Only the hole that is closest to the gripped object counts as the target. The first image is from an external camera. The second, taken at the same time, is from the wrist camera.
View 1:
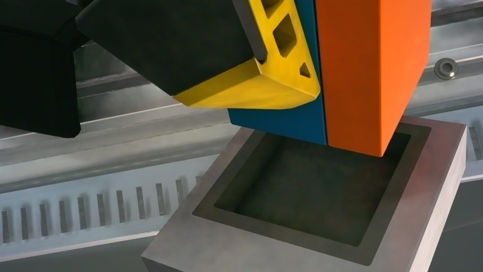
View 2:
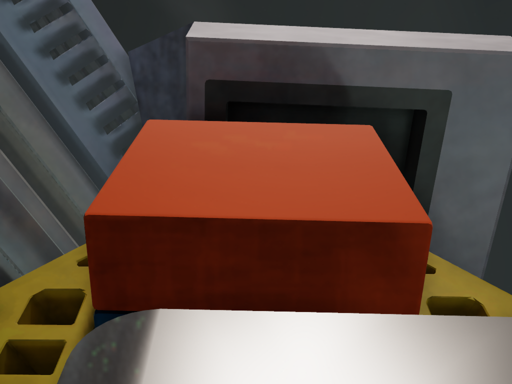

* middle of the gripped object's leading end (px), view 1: (331, 92)
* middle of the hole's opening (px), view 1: (313, 170)
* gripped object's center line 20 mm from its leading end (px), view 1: (328, 45)
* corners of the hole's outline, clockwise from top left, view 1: (280, 113), (412, 134), (358, 247), (212, 206)
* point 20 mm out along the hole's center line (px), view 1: (305, 129)
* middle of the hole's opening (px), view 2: (318, 195)
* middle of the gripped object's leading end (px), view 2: (257, 223)
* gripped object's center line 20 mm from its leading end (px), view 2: (256, 260)
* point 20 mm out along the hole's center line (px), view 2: (324, 228)
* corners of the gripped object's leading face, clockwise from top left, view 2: (146, 118), (373, 124), (353, 314), (156, 309)
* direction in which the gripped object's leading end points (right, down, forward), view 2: [0.01, -0.39, 0.92]
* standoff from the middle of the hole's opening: 23.2 mm
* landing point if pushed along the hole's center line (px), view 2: (257, 185)
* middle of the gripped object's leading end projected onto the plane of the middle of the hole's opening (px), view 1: (338, 140)

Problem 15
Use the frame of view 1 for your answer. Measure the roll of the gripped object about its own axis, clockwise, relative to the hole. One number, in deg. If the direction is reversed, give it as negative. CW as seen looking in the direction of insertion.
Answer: -1

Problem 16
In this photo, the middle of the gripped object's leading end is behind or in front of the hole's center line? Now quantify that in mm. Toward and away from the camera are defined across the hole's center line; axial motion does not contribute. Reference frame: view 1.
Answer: 14.7 mm behind

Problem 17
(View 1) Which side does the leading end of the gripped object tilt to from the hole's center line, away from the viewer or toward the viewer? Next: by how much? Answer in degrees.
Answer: 2° away

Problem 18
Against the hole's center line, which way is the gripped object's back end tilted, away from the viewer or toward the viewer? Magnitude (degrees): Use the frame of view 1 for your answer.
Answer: 2° toward

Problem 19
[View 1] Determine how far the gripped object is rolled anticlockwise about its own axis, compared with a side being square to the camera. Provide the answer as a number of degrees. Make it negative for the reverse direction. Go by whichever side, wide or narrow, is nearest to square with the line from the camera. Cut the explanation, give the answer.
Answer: -24
